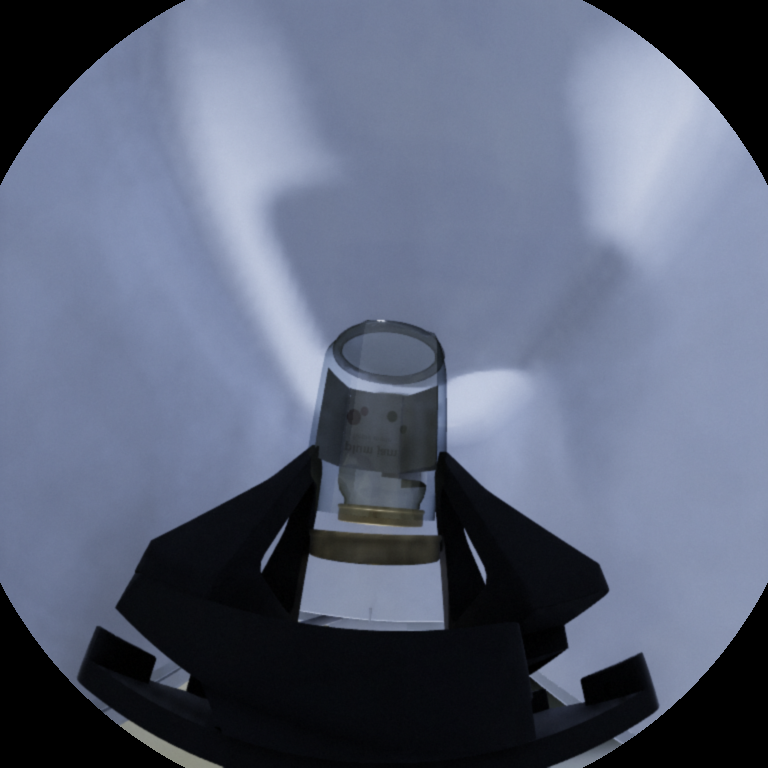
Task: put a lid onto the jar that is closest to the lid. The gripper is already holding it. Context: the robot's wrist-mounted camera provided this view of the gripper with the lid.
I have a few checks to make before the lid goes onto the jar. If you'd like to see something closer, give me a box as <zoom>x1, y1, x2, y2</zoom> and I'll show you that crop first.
<zoom>300, 440, 540, 680</zoom>
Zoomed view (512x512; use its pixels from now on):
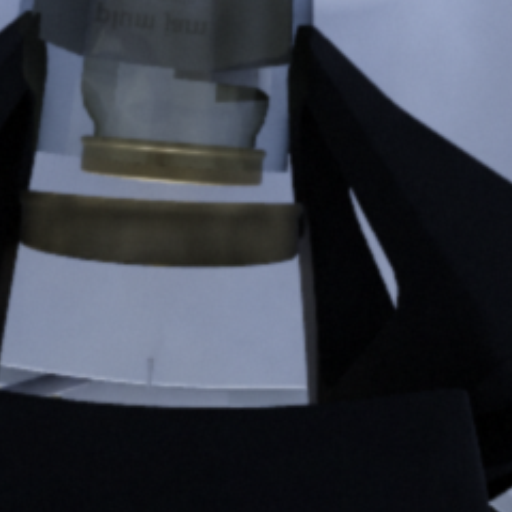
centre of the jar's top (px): [159, 165]
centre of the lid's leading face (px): [160, 201]
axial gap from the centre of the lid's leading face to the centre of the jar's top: 6 mm
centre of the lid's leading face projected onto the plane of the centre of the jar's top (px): [163, 165]
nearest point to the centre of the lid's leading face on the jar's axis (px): [156, 203]
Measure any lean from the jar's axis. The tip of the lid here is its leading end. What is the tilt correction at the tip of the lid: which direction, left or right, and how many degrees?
Right, 2.0°
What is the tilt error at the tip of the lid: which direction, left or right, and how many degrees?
Left, 2.0°
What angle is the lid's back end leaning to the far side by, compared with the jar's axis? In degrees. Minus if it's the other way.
-3.8
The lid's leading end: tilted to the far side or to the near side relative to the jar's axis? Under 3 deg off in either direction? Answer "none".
far side
